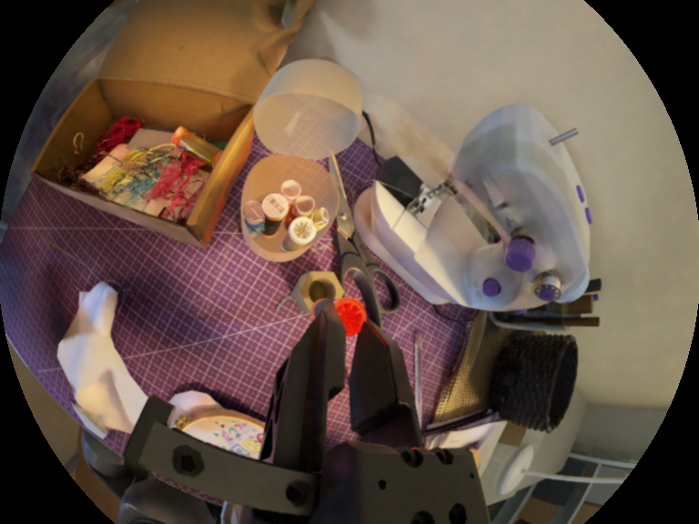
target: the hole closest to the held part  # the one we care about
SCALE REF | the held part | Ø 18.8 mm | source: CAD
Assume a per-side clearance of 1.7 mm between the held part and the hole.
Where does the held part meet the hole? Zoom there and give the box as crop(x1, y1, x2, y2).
crop(280, 270, 420, 410)
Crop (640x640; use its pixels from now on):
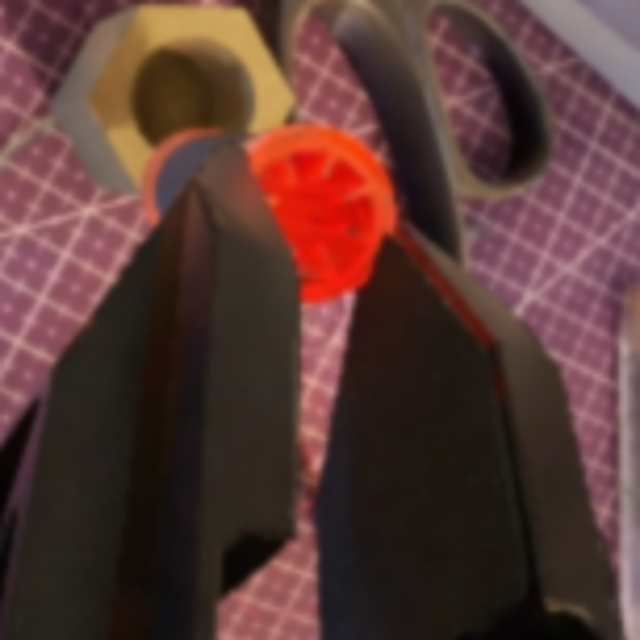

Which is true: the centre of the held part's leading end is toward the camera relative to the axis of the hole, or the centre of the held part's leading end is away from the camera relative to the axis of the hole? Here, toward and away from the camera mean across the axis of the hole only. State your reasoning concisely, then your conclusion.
Leading end at (201, 190), hole at (194, 100)
Gap along the axis ≈ 21.8 mm
Pushed straight in, it lands at (162, 185)
Its miss has a component of 31.6 px toward the camera
Scale that way ≈ 5.67 px/mm
Offset = 31.6 / 5.67 = 5.6 mm
Final answer: toward

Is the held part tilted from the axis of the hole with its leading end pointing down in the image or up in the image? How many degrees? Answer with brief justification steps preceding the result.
Leading end at (201, 190)
50 mm back along its center line: (297, 211)
If it were straight, that would be at (341, 208)
The difference has a component of 2.0 px down in the image
At about 9.17 px/mm, that's 2.0 / 9.17 = 0.2 mm
Its tail end leans asin(0.2 / 50) = 0° that way
Final answer: 0°

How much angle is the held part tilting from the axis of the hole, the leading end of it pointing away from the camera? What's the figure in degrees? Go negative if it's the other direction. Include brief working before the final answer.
If it were straight, the held part would be seen about 18° from end-on
It's seen about 12° from end-on
Its tail end leans 18 - 12 = 6° toward the camera, so its leading end points away from the camera
Final answer: 6

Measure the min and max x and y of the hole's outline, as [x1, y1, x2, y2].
[130, 35, 255, 164]

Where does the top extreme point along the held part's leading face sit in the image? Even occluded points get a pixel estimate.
(201, 128)

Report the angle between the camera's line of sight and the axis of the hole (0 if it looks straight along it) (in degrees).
17

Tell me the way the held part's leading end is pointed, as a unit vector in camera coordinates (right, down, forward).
[-0.30, 0.15, 0.94]

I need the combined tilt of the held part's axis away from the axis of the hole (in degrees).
6
